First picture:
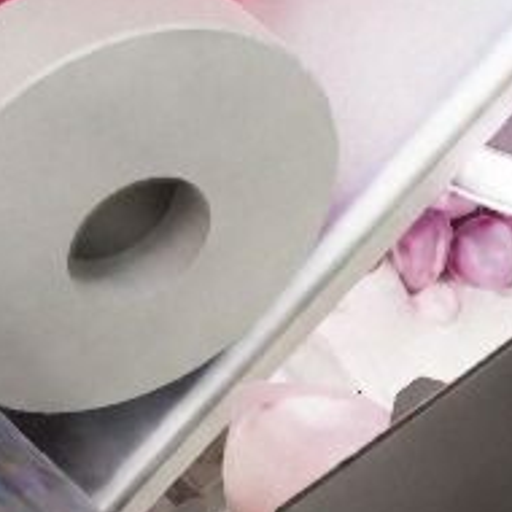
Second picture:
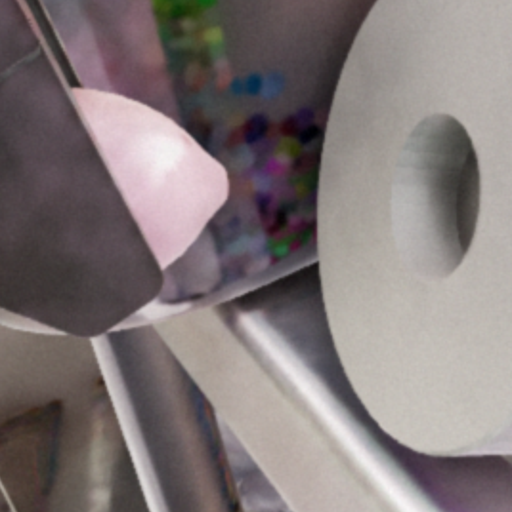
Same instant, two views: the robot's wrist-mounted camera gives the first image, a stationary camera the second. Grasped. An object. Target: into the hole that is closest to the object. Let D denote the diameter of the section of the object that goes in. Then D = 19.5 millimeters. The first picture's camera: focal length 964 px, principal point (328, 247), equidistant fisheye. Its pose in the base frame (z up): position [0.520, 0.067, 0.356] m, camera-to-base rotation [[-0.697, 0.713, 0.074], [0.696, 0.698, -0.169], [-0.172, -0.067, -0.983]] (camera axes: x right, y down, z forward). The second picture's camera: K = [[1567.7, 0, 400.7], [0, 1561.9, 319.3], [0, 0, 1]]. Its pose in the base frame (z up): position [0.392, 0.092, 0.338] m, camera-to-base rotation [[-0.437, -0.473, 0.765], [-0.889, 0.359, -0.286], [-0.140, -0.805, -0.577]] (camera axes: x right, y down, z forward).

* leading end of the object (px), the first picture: (245, 390)
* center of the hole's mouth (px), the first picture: (140, 243)
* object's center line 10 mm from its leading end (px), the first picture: (298, 453)
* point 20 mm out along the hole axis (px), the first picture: (213, 343)
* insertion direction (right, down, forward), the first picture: [-0.55, -0.60, 0.58]
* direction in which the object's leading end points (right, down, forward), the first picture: [-0.61, -0.64, 0.46]
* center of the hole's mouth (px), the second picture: (433, 198)
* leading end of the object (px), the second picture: (225, 183)
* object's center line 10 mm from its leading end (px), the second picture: (142, 189)
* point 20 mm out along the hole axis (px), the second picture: (288, 187)
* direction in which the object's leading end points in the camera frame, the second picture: [0.89, -0.10, 0.45]
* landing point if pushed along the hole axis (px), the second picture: (431, 198)
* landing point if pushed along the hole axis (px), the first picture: (139, 245)

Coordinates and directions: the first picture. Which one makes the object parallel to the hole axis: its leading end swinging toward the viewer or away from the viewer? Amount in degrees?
8° away

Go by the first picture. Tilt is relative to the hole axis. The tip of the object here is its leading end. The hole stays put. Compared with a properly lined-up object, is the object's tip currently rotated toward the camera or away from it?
The tip is rotated 8° toward the camera.

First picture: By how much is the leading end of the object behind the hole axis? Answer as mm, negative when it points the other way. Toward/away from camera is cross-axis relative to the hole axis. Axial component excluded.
0.3

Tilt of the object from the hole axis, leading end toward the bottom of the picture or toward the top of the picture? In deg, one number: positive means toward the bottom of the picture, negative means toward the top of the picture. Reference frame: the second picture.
-7

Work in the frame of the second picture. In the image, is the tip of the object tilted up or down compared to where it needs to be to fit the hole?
up

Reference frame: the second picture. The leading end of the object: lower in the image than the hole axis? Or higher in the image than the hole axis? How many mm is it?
0.0 mm
